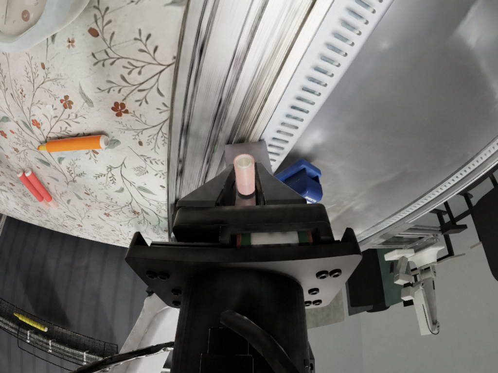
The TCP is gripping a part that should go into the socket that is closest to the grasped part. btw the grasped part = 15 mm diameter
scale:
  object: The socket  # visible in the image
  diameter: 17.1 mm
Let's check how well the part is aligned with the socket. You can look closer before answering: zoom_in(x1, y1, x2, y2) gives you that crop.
zoom_in(190, 130, 290, 230)
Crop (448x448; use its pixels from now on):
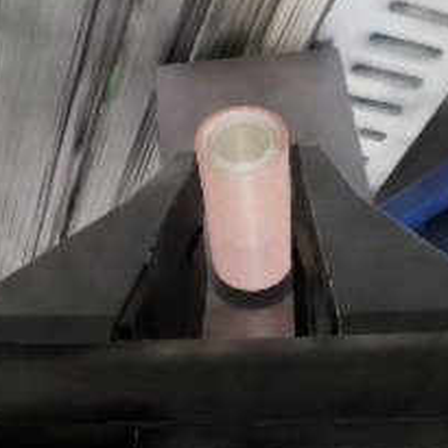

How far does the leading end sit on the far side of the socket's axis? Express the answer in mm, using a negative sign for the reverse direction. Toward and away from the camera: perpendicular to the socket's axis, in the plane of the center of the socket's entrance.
0.2

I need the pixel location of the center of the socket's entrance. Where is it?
(252, 270)

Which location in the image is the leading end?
(252, 256)

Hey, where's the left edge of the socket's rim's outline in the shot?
(208, 273)

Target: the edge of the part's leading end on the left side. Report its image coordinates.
(212, 259)

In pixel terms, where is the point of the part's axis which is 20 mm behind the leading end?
(246, 194)

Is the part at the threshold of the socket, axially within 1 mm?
no

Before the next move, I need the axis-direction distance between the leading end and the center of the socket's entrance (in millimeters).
4.9 mm

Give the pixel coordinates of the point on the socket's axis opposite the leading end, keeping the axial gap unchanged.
(251, 257)

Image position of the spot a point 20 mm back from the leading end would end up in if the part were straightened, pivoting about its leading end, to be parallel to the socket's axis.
(248, 194)

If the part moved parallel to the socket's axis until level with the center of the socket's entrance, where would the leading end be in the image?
(253, 269)
